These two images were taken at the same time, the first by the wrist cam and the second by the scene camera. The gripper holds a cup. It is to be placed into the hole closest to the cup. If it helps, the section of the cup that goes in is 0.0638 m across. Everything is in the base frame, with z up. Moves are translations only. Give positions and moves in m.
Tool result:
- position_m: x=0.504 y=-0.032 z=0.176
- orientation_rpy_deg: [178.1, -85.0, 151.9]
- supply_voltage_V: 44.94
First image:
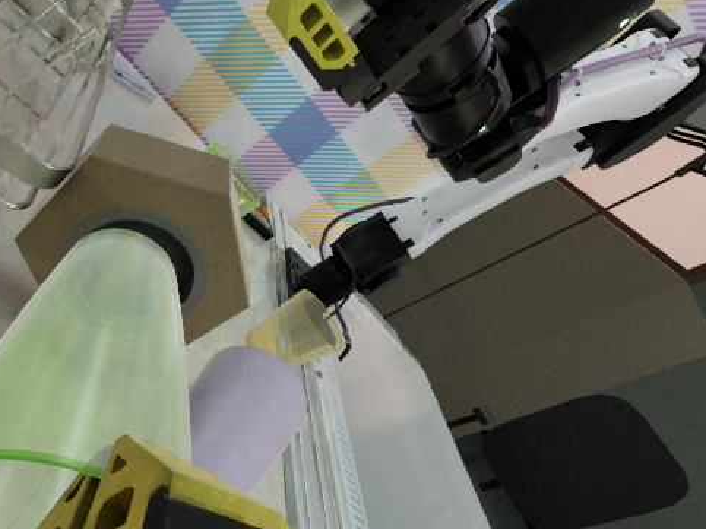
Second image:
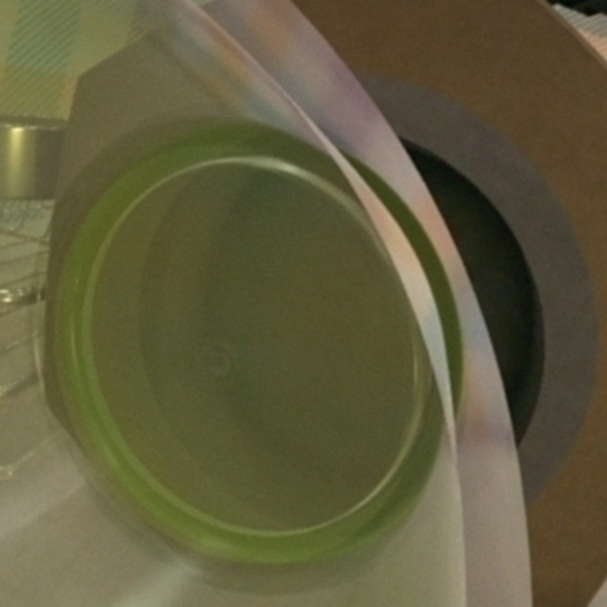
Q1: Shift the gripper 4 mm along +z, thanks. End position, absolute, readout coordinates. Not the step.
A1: x=0.504 y=-0.032 z=0.180
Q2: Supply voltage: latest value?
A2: 44.94 V
